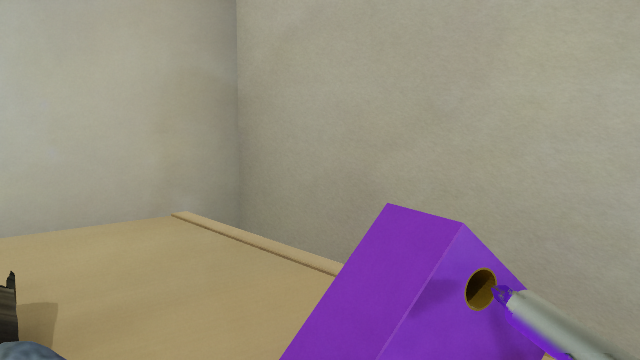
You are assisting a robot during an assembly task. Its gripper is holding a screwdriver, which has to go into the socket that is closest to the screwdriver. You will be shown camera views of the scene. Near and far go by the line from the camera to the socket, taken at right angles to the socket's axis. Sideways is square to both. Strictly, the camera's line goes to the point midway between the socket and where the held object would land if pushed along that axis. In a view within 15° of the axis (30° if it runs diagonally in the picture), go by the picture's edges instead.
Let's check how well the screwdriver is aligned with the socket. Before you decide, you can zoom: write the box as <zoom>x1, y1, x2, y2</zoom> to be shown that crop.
<zoom>440, 170, 630, 360</zoom>
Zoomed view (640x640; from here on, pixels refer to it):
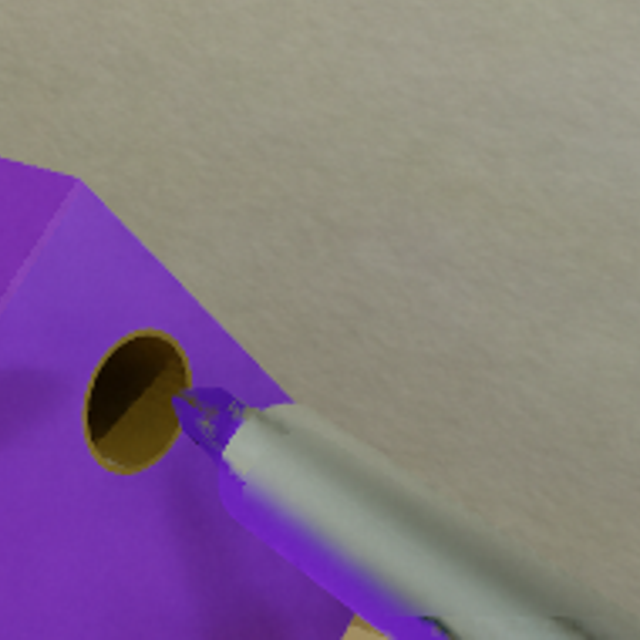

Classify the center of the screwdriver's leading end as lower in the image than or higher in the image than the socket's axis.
higher

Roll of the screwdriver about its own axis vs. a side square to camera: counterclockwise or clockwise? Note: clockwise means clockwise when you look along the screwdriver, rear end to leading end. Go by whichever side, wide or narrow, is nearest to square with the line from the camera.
clockwise

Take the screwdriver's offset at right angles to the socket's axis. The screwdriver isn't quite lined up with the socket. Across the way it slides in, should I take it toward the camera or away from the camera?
away

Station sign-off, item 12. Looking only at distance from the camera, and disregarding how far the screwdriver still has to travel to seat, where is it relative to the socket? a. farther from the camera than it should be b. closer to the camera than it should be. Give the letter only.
b

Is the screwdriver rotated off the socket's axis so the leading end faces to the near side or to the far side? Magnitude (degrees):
far side, 9°

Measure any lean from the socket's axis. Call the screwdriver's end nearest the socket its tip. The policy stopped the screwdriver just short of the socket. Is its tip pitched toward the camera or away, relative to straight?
Its tip is pitched away from the camera.

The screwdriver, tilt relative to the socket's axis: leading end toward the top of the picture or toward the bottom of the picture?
up

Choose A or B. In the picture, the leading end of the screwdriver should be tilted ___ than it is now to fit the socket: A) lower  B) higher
A

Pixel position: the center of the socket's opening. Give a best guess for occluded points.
(138, 401)

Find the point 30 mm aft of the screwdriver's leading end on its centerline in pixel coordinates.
(476, 602)

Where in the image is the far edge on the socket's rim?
(181, 418)

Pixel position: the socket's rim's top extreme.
(161, 337)

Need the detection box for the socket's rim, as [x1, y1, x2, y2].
[87, 335, 187, 467]

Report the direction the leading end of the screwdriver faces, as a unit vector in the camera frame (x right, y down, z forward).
[-0.27, -0.21, 0.94]

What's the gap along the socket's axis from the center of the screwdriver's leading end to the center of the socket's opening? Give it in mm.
6.1 mm

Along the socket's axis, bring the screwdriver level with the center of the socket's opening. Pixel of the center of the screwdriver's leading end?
(119, 374)
